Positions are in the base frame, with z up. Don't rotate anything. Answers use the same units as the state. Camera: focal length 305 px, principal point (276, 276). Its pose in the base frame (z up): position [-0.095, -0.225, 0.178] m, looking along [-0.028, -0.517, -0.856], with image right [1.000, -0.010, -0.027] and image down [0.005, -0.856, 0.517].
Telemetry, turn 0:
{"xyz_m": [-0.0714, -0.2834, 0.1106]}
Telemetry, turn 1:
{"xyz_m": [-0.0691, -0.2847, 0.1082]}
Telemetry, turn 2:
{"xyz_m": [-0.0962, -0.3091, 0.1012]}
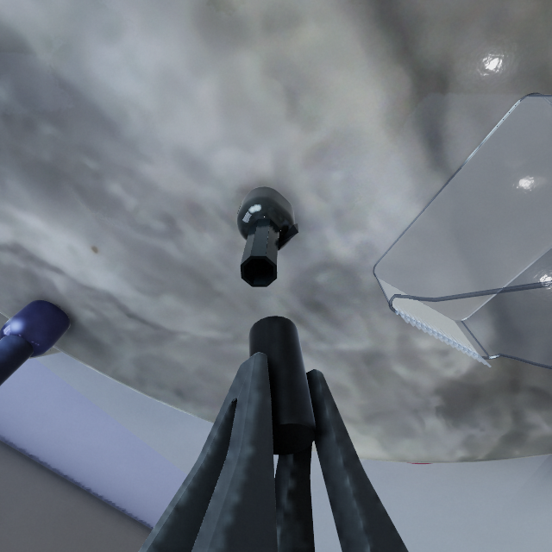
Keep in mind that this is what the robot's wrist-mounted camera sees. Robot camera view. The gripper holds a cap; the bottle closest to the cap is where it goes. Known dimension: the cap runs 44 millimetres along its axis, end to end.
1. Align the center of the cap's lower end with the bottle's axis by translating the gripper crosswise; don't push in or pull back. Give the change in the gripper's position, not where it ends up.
[-0.0061, 0.0229, 0.0000]
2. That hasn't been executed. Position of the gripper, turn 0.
[-0.0714, -0.2834, 0.1106]
